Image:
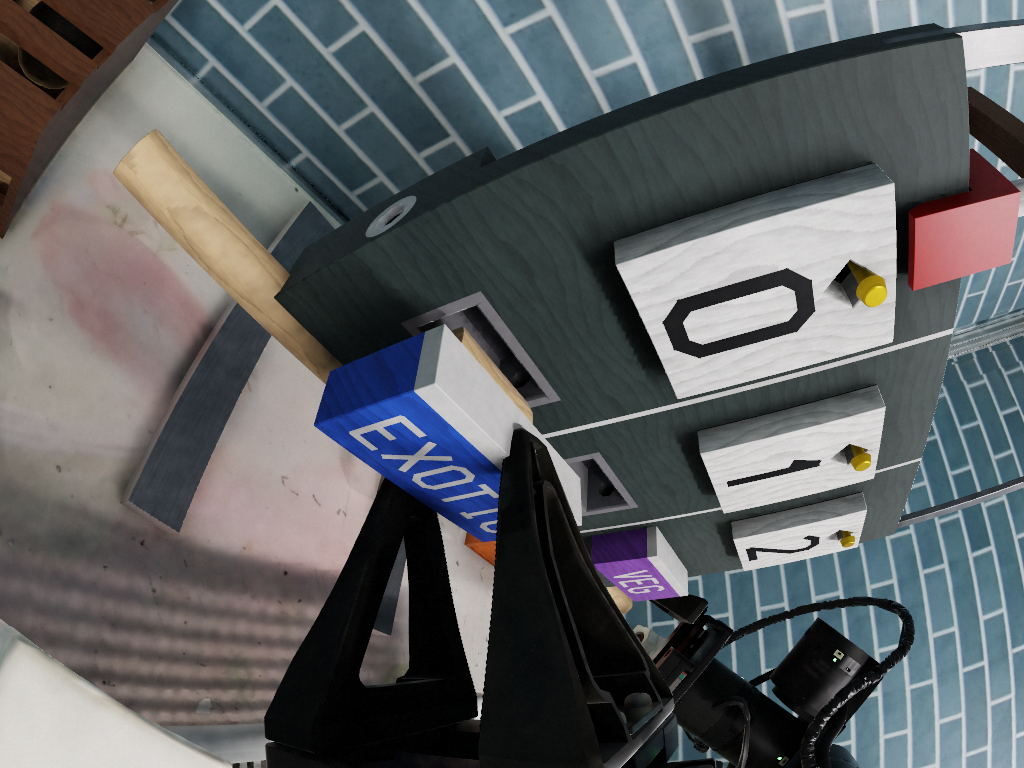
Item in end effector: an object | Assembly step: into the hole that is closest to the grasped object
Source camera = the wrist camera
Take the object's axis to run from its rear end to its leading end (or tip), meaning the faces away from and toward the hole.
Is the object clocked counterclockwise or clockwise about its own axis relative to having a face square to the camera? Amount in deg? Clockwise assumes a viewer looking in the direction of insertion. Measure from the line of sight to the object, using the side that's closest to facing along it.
35° counterclockwise

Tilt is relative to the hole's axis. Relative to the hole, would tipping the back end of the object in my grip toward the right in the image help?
No

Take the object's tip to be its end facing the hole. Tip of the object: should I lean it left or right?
Right.

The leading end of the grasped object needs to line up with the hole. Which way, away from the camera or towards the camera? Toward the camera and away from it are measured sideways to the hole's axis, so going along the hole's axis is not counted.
Away

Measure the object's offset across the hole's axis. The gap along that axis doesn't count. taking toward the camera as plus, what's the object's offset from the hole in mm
+3.0 mm

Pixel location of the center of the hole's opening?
[485, 363]

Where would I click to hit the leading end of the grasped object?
[475, 374]

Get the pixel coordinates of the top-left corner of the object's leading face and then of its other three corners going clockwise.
[414, 343], [463, 323], [529, 402], [484, 415]

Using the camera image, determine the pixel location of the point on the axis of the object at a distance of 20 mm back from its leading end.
[469, 432]

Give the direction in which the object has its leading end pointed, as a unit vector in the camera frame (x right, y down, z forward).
[0.03, -0.78, 0.62]

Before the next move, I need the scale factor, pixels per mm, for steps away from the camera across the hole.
2.2

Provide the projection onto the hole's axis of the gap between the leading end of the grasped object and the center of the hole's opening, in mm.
7.7

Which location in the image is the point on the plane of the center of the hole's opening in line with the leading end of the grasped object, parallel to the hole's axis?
[479, 355]
